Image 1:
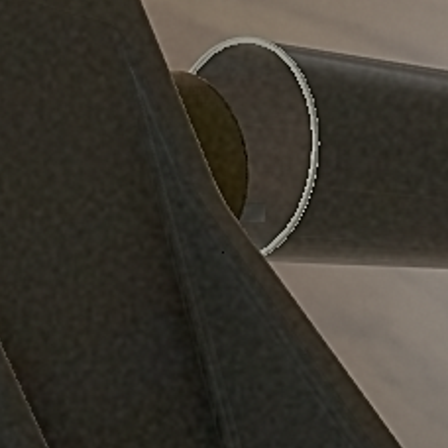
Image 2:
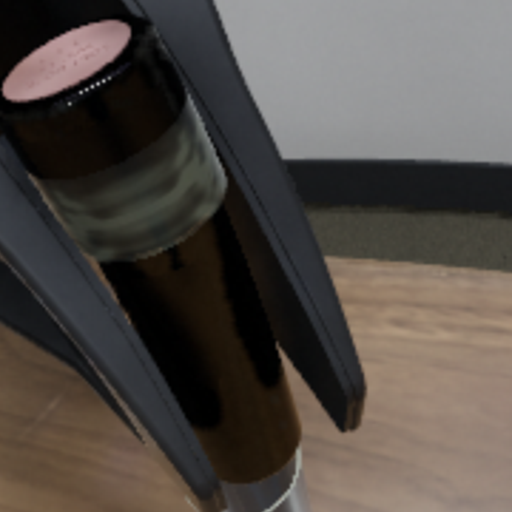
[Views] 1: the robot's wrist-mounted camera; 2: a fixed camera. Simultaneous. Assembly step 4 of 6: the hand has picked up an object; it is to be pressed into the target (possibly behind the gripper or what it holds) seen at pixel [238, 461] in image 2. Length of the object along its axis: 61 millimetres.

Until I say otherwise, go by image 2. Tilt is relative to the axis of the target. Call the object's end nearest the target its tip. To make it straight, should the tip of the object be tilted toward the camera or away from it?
The tip should be tilted 10° away from the camera.

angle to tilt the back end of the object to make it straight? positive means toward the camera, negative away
+10°

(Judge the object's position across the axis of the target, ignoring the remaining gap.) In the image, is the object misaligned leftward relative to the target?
No
